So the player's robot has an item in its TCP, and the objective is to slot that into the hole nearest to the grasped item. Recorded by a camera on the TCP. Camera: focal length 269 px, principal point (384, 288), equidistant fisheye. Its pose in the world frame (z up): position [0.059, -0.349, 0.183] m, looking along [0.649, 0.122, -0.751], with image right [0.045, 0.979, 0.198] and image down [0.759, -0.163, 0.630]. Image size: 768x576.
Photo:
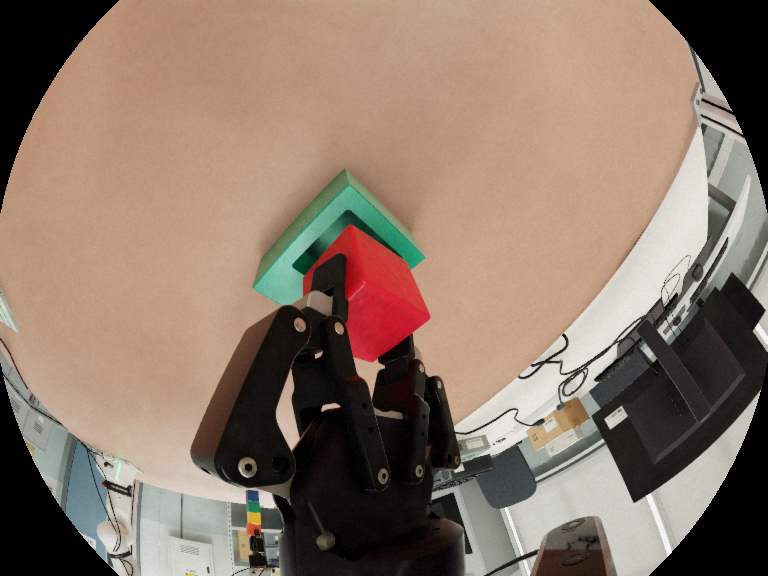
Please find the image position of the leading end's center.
(355, 268)
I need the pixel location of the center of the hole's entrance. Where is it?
(348, 262)
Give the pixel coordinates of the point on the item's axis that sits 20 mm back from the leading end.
(359, 290)
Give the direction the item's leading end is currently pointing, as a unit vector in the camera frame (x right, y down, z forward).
[-0.21, -0.68, 0.70]
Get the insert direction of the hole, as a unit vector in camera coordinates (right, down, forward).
[-0.20, -0.63, 0.75]
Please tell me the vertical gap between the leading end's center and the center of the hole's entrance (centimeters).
0.81 cm
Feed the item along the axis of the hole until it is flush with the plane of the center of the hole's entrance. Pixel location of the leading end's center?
(353, 261)
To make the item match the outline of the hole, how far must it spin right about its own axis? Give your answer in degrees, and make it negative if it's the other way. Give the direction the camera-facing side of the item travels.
6
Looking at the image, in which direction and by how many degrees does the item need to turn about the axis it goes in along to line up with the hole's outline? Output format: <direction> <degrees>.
clockwise 6
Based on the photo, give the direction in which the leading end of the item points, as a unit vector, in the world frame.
[-0.07, -0.01, -1.00]
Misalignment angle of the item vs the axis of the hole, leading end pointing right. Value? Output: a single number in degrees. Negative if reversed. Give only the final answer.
-1
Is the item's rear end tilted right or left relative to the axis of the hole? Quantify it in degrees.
Right, 1 degree
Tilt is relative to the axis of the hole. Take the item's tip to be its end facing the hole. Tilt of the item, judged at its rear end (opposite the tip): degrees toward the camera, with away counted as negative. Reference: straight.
-4°
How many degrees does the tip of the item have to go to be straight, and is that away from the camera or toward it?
4°, away from the camera
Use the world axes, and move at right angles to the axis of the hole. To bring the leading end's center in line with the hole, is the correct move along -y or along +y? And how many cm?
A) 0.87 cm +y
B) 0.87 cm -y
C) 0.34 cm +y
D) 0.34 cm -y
D
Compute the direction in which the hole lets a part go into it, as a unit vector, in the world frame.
[0.00, 0.00, -1.00]
